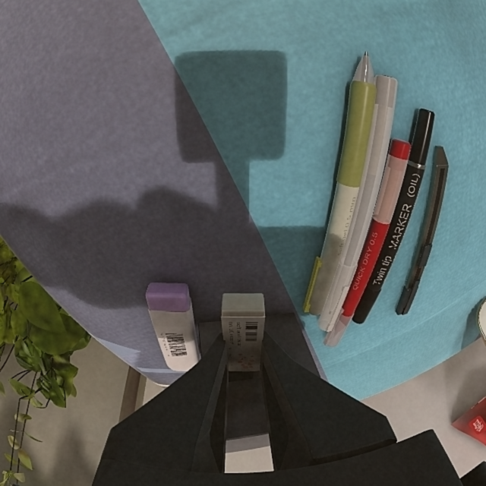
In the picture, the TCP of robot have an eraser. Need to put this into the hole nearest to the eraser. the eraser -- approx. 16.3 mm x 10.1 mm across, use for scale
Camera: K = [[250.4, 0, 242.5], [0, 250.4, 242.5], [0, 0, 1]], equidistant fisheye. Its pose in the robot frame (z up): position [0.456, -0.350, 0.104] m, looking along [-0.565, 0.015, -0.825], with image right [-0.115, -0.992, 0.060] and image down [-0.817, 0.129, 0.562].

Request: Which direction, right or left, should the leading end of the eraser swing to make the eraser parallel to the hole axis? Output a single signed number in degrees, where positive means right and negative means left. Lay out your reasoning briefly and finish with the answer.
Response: Leading end at [243, 364]
50 mm back along its center line: [243, 303]
If it were straight, that would be at [250, 300]
The difference has a component of 7.4 px left
At about 2.68 px/mm, that's 7.4 / 2.68 = 2.8 mm
Its back end leans asin(2.8 / 50) = 3° that way, so its leading end points right
So: -3

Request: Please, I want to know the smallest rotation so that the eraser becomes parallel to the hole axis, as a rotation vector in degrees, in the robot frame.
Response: [0, 1, -3]

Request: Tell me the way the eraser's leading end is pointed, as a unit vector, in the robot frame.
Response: [-0.99, 0.11, -0.02]

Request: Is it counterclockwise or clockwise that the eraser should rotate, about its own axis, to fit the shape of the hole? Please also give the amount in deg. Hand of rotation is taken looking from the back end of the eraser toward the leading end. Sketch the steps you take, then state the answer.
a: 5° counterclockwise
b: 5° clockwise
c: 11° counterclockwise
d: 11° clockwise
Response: Across its leading end, its midline runs from [228, 363] to [258, 364]
Matched to the hole, that would run from [228, 366] to [258, 361]
So it's rolled about 11° clockwise
So: c

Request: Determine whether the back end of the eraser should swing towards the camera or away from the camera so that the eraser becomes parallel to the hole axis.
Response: Away

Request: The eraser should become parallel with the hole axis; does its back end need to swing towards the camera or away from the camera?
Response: Away

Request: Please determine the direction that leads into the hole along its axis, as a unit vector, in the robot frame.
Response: [-0.99, 0.17, 0.00]

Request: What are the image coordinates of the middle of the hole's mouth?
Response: [242, 369]

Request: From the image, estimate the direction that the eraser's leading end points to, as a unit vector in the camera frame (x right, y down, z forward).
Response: [0.00, 0.81, 0.58]

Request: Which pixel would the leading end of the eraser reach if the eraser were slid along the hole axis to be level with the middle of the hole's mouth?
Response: [242, 369]
